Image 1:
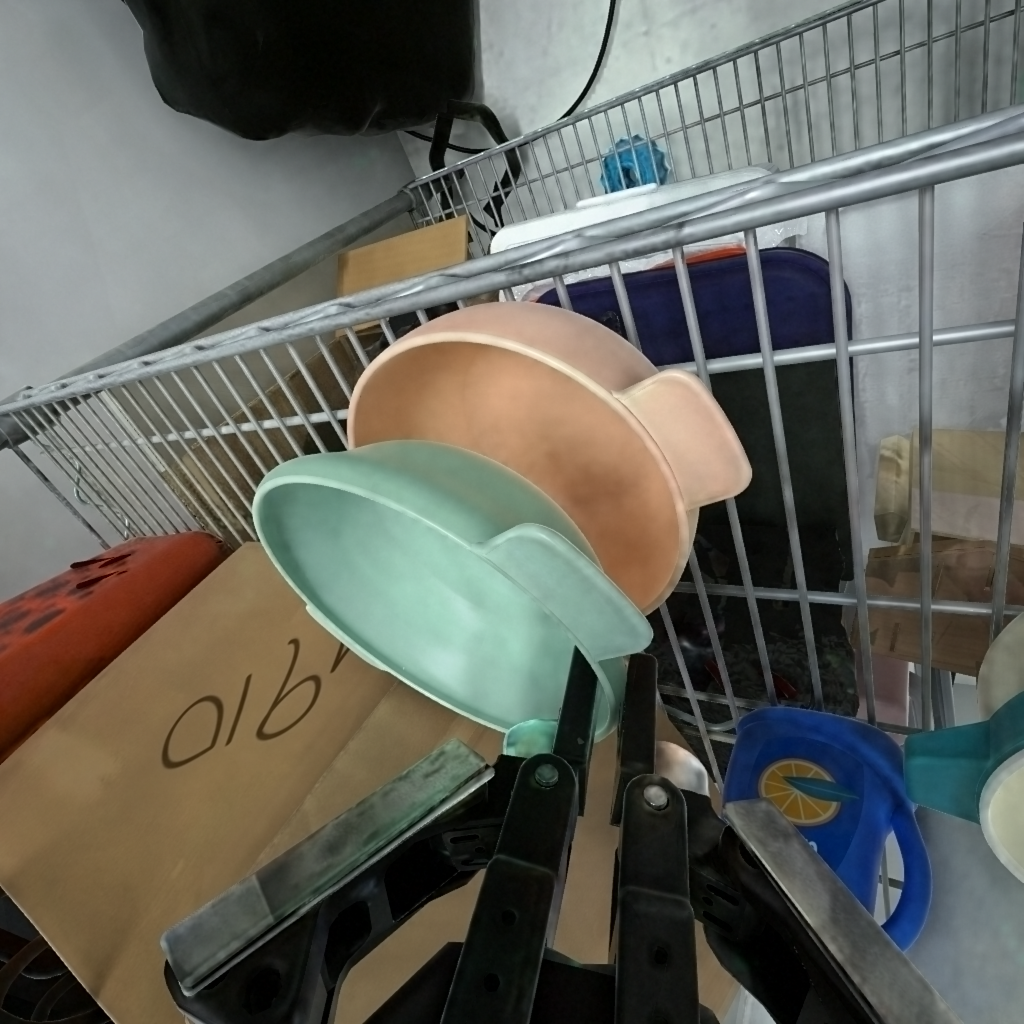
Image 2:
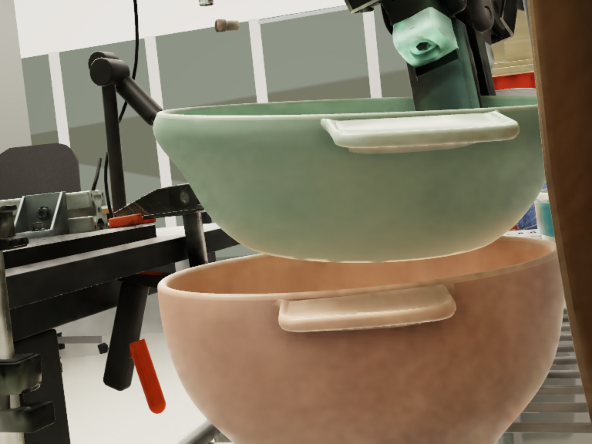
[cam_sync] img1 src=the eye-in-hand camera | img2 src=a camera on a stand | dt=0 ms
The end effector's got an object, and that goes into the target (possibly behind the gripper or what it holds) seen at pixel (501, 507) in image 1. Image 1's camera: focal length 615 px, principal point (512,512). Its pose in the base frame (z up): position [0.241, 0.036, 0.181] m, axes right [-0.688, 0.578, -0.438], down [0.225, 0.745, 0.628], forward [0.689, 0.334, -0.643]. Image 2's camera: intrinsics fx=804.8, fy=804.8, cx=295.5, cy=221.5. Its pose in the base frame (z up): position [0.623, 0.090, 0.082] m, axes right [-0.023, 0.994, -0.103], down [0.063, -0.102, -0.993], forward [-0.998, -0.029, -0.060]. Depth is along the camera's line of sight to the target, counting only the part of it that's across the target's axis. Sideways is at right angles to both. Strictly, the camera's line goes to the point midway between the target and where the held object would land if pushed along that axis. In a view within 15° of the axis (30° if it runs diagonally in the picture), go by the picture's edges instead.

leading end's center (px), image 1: (487,535)
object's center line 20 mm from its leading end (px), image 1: (454,582)
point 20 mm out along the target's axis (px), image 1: (471,549)
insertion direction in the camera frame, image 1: [0.44, -0.63, 0.64]
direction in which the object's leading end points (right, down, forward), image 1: [0.47, -0.70, 0.53]
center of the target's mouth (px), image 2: (356,260)
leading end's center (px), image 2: (366,233)
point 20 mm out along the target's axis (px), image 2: (349,194)
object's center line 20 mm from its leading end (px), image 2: (364,166)
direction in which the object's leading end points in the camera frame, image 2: [0.03, 0.98, 0.18]
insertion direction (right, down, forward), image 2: [0.10, 0.99, 0.06]
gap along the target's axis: 8.2 mm
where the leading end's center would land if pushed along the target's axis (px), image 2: (368,260)
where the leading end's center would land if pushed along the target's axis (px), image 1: (498,518)
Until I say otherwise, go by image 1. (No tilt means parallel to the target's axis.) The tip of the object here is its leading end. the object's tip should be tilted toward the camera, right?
no
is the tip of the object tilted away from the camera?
no
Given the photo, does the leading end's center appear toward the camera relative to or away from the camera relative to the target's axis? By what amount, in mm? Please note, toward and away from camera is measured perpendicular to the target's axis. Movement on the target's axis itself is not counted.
5.5 mm away
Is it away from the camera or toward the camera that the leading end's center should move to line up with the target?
toward
